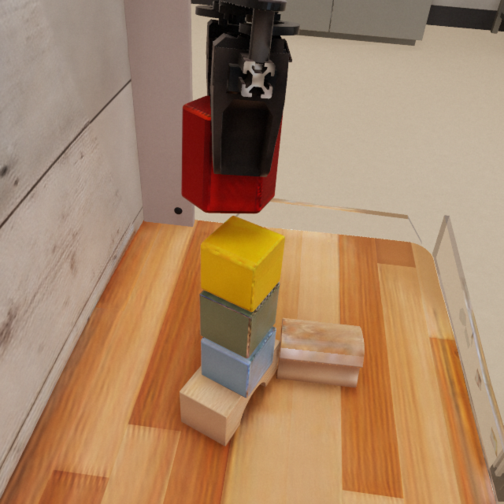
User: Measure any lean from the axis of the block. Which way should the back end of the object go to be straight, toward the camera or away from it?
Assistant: Toward the camera, by 11°.
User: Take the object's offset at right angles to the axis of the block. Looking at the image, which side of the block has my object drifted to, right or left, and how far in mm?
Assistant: Left, 8 mm
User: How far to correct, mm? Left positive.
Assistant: -8 mm
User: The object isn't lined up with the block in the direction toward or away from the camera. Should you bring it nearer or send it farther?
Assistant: Nearer
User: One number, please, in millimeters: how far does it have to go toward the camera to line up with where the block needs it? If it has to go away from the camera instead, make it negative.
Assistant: +8 mm
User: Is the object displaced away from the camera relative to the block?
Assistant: Yes
